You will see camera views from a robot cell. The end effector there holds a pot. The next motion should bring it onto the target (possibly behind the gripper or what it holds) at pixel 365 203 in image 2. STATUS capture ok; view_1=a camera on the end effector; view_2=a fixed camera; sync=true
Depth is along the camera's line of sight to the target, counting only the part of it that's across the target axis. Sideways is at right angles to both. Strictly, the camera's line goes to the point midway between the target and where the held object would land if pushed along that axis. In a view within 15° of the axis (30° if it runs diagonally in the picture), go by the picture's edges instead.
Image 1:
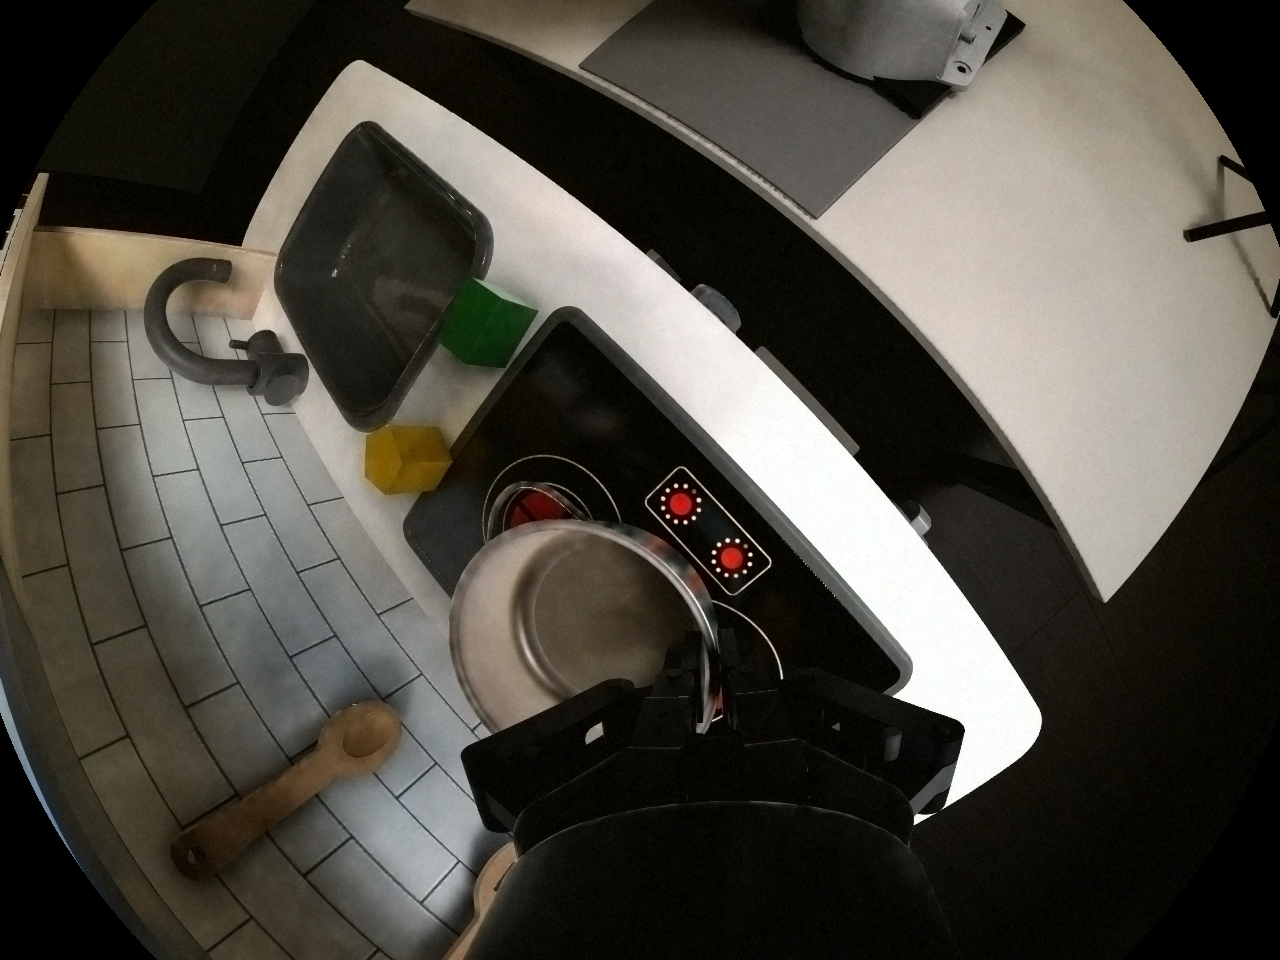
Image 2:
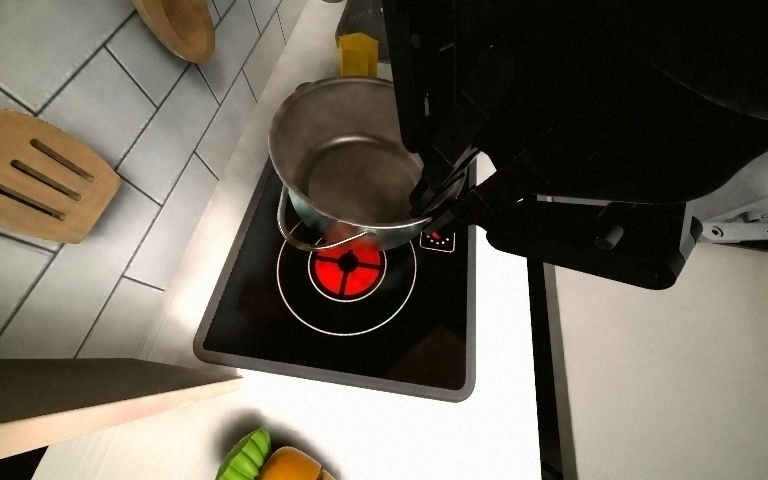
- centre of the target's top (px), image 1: (622, 607)
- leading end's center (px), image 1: (610, 627)
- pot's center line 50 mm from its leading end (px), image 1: (571, 664)
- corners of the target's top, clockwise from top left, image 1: (563, 315), (906, 676), (671, 812), (406, 531)
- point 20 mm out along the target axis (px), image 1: (609, 622)
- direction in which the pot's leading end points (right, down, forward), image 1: [0.26, -0.03, 0.97]
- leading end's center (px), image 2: (364, 190)
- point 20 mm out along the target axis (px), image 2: (365, 189)
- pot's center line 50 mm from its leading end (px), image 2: (373, 143)
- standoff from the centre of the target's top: 21.3 mm
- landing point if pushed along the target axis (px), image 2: (364, 204)
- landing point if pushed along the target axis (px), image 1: (624, 610)

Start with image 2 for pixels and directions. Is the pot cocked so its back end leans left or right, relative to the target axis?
right

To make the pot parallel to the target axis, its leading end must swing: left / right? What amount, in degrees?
right, 7 deg

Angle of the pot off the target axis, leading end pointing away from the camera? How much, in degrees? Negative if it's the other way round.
-2

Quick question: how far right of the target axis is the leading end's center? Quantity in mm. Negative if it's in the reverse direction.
-1.0

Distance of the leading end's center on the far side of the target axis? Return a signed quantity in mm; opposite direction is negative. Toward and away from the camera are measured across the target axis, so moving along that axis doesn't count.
-1.9

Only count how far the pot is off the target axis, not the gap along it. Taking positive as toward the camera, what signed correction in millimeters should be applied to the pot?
-1.9 mm

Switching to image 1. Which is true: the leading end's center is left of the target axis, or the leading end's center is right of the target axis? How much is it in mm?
right, 1.9 mm

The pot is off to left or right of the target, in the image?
Right
